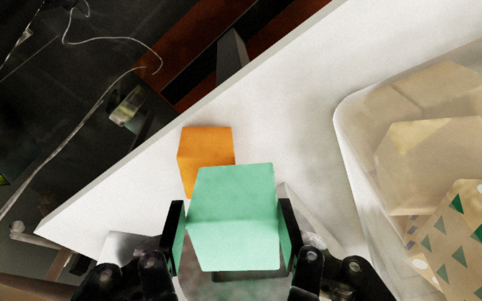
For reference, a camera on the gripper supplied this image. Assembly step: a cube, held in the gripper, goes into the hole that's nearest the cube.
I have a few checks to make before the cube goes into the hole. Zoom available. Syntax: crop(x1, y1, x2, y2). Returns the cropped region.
crop(180, 111, 370, 301)
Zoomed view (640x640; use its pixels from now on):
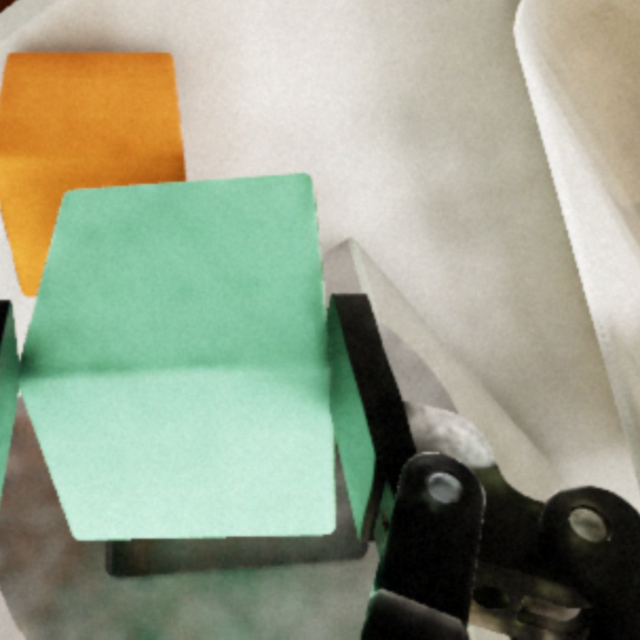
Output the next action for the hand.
Tilt the cube's rear end 4° to the right, pivoting on its leading end. Turn it 5° anticlockwise, as seen from its rear end. Move the cube 5 mm to the right and 5 mm away from the viewer. Then guide it straight in.
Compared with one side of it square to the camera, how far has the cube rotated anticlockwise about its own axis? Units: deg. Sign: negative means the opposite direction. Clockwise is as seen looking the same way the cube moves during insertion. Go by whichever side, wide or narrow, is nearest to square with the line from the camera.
-14
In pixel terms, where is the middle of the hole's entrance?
(228, 455)
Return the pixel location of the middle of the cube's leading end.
(206, 432)
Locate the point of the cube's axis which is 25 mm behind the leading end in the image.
(192, 370)
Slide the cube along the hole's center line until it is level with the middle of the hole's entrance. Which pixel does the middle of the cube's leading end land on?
(211, 474)
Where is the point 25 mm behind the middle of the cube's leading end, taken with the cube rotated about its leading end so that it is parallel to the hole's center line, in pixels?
(200, 370)
